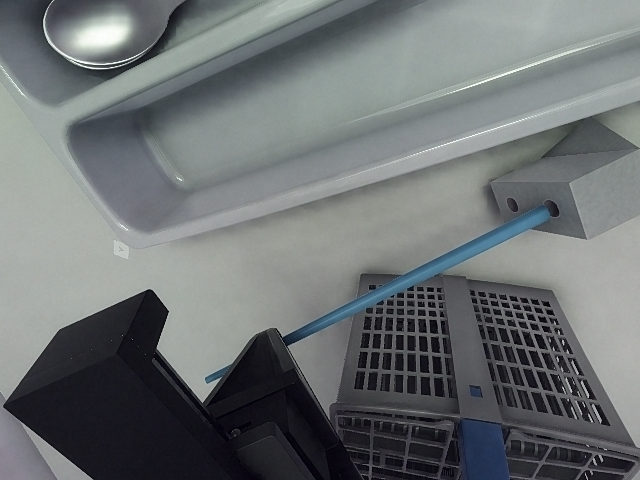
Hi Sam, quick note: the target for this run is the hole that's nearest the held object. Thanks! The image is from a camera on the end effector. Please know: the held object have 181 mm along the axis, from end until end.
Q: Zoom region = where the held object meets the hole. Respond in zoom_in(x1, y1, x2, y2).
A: zoom_in(480, 160, 580, 260)
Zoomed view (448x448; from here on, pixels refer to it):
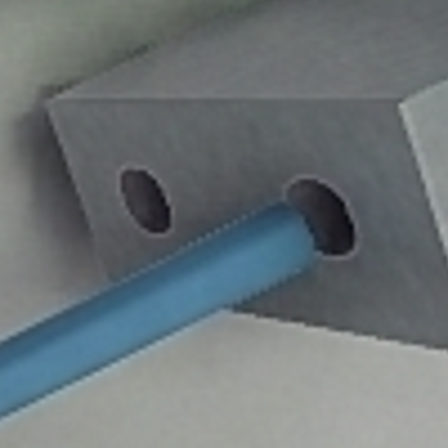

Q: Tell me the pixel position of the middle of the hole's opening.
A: [320, 217]

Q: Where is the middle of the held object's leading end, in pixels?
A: [294, 233]

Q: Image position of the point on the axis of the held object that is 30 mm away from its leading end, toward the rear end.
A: [49, 355]

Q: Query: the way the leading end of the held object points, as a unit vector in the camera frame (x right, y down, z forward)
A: [0.90, -0.44, 0.03]

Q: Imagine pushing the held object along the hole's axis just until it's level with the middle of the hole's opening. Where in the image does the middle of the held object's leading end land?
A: [312, 224]

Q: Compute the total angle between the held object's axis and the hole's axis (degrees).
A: 1°
